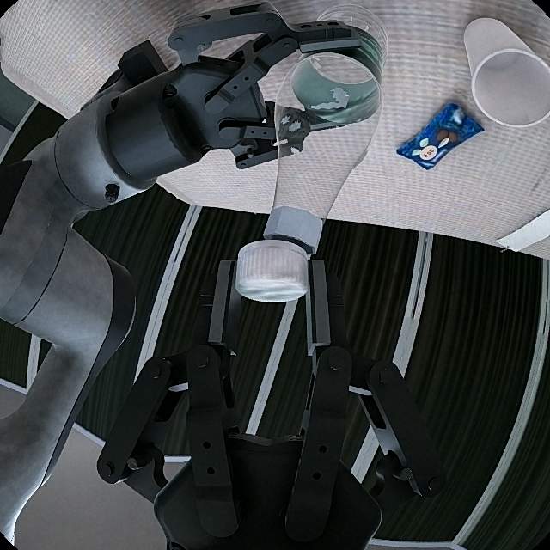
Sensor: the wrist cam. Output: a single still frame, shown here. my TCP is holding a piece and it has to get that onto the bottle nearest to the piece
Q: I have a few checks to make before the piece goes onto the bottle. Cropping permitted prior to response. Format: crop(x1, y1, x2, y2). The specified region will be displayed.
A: crop(220, 200, 350, 330)
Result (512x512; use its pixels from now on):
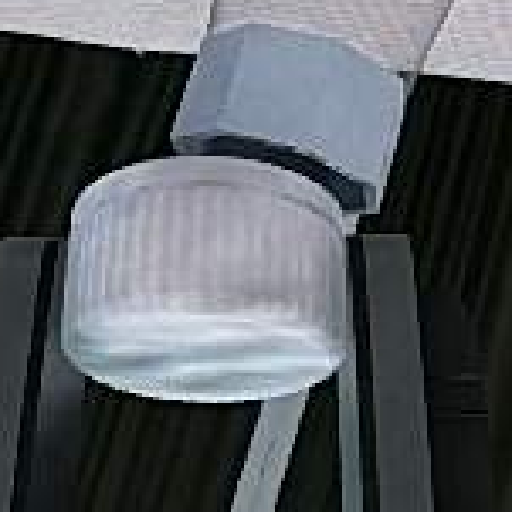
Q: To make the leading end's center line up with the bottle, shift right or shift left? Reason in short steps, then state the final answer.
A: Leading end at [207, 224], bottle at [275, 176]
Gap along the axis ≈ 7.8 mm
Pushed straight on, it lands at [227, 163]
Its miss has a component of 49.5 px left
Scale that way ≈ 8.55 px/mm
Offset = 49.5 / 8.55 = 5.8 mm
=> Right
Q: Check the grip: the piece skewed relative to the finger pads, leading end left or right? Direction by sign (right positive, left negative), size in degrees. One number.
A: 0
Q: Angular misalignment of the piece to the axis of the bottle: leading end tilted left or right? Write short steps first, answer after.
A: Leading end at [207, 224]
10 mm back along its center line: [205, 304]
If it were straight, that would be at [182, 306]
The difference has a component of 22.2 px right
At about 8.87 px/mm, that's 22.2 / 8.87 = 2.5 mm
Its tail end leans asin(2.5 / 10) = 14° that way, so its leading end points left
=> Left
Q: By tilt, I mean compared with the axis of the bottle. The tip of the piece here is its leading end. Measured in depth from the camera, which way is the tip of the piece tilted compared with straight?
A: Away from the camera
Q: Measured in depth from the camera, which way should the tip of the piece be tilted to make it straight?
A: Toward the camera
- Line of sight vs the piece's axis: 63°
